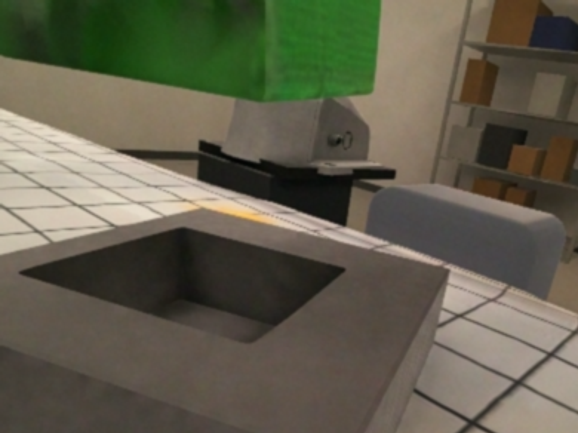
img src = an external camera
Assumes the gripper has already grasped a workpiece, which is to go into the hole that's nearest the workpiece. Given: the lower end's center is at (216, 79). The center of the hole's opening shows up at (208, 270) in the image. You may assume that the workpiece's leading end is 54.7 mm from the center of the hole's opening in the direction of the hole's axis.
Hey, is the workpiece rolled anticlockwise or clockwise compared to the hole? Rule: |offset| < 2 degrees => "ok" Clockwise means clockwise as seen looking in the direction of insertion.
ok
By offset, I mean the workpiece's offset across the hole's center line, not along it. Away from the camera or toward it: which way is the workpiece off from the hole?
toward
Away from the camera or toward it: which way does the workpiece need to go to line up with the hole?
away
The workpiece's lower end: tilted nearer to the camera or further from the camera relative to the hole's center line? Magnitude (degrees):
Further, 4 degrees
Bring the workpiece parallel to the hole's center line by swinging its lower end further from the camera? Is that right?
No
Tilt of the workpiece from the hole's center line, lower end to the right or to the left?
Right
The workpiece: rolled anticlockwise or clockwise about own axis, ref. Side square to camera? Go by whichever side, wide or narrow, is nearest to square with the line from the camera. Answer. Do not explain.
Clockwise
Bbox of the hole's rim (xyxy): [12, 225, 349, 345]
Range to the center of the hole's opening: 15.7 cm
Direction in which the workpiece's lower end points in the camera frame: [-0.13, 0.90, 0.42]
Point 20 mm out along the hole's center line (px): (212, 206)
